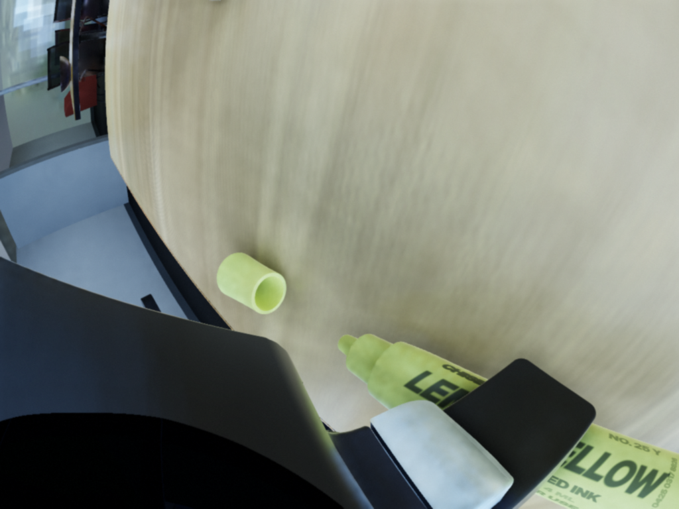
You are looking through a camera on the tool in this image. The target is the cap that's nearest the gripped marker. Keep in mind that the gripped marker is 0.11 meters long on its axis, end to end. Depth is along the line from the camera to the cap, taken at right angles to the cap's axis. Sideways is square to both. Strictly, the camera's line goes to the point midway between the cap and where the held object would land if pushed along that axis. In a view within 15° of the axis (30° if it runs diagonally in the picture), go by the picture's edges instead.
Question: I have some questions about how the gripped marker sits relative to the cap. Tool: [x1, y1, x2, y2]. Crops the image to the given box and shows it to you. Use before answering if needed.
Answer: [180, 200, 460, 480]
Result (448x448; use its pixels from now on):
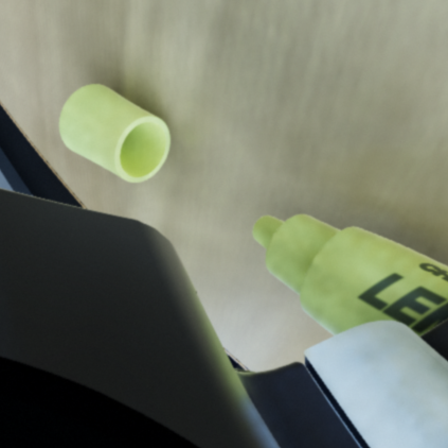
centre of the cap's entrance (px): x=143, y=149
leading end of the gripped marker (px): x=255, y=223
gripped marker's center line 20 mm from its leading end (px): x=338, y=273
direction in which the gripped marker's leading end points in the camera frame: [-0.66, -0.23, 0.71]
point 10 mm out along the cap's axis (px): x=173, y=166
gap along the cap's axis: 32 mm
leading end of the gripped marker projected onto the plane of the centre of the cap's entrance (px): x=144, y=161

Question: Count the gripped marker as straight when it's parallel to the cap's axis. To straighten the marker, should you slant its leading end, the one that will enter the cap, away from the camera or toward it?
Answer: toward
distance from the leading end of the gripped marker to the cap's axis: 3 mm
